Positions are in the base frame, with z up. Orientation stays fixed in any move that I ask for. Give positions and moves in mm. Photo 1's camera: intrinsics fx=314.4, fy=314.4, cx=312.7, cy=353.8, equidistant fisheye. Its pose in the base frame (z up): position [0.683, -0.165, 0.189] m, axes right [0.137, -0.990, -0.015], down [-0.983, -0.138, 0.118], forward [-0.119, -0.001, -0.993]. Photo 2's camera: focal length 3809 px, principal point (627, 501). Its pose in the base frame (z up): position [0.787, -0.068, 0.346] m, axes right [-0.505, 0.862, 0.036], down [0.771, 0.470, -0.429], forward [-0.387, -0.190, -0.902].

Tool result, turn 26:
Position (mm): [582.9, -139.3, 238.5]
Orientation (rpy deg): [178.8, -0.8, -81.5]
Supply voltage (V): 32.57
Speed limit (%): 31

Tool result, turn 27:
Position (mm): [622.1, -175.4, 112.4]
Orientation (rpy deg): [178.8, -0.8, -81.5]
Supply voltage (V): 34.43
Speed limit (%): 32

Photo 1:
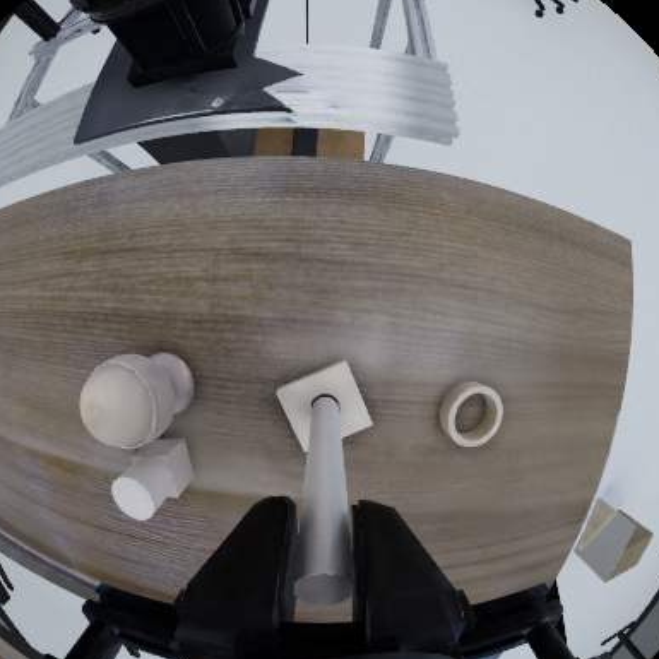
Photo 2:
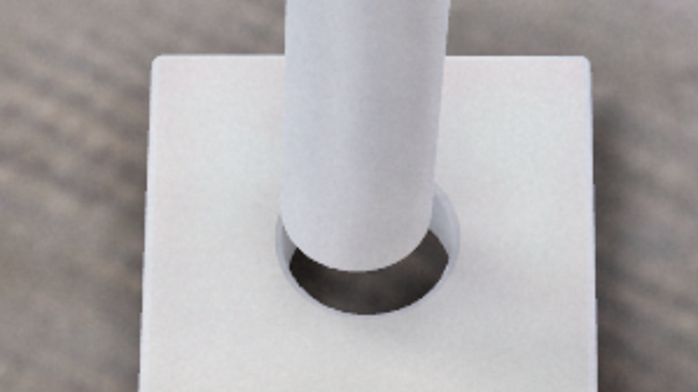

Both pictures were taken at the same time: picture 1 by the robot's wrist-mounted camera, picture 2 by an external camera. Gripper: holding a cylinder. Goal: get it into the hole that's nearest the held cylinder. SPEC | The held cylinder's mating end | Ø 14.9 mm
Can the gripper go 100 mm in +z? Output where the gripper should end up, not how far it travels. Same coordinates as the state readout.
[622.1, -175.4, 212.4]
